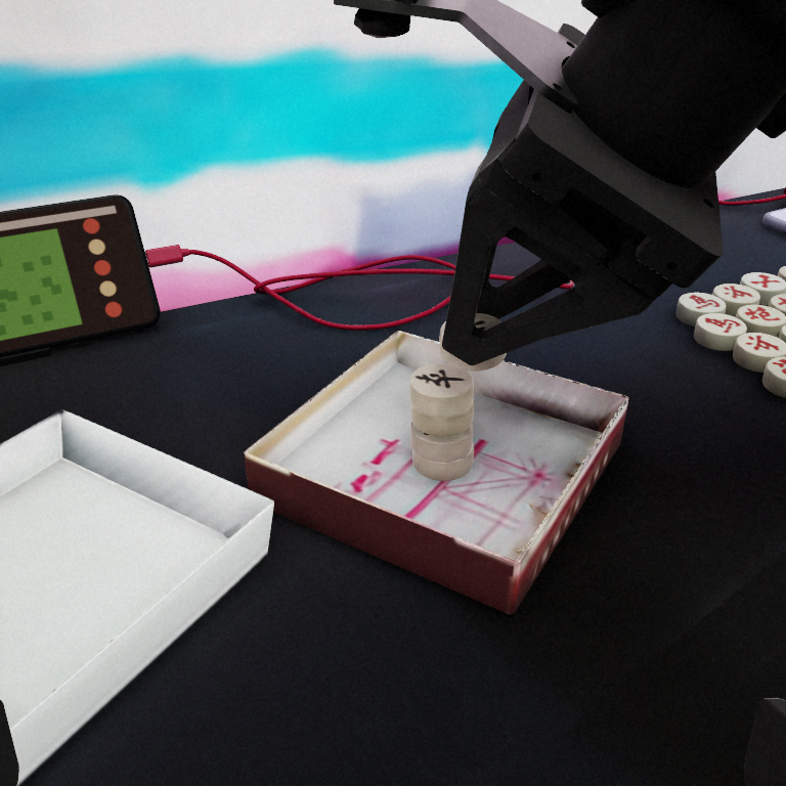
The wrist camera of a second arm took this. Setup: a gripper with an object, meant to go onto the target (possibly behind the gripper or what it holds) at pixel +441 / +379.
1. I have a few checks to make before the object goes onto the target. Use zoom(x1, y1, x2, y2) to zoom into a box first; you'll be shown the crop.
zoom(410, 270, 600, 460)
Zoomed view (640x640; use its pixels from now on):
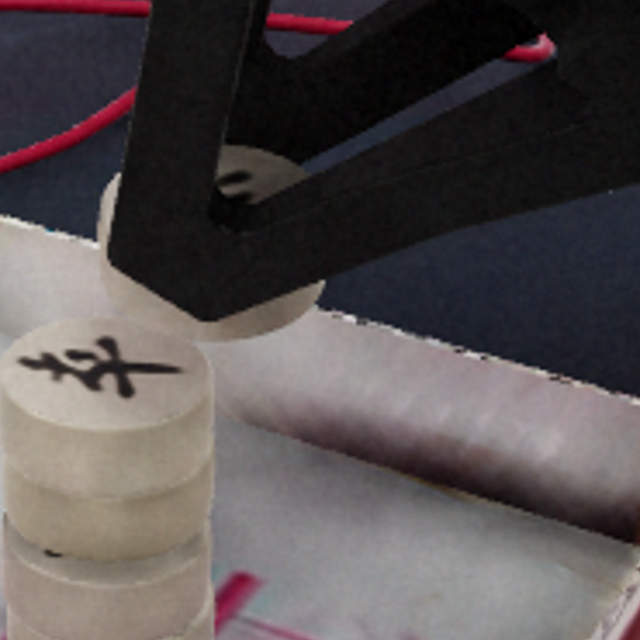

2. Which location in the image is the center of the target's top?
[106, 368]

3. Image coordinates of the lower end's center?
[212, 276]

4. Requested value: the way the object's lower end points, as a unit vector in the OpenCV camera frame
[0.04, 0.77, 0.63]

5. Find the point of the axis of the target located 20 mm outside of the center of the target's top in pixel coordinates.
[111, 224]

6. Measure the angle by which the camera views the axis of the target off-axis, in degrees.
58

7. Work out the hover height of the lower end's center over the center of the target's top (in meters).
0.015

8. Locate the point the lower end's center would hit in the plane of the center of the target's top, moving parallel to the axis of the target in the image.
[206, 385]

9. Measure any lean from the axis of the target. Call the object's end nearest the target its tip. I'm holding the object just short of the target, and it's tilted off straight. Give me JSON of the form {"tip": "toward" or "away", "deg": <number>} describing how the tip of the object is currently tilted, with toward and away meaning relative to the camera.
{"tip": "away", "deg": 7}

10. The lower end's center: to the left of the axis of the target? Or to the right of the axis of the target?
Right

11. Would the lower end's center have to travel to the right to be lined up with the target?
No

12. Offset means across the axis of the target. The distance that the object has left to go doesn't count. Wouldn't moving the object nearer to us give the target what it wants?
No
